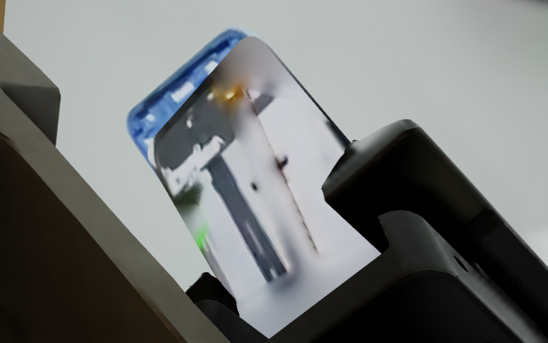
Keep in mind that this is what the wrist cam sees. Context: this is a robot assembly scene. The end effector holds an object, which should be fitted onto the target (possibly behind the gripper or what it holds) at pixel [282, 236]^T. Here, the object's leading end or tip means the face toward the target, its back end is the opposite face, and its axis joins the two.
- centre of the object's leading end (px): x=298, y=236
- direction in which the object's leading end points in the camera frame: [0.44, 0.06, 0.89]
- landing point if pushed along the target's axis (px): x=315, y=217
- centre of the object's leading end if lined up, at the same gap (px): x=261, y=257
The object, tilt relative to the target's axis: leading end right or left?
right
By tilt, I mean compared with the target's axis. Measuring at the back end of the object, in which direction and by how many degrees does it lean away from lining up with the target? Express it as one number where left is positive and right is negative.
+6°
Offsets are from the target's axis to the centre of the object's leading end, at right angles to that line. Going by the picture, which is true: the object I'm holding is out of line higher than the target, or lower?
higher
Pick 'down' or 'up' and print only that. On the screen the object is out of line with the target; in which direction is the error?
up
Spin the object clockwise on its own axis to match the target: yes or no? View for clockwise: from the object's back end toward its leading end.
yes
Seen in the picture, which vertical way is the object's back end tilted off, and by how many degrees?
Up, 15°
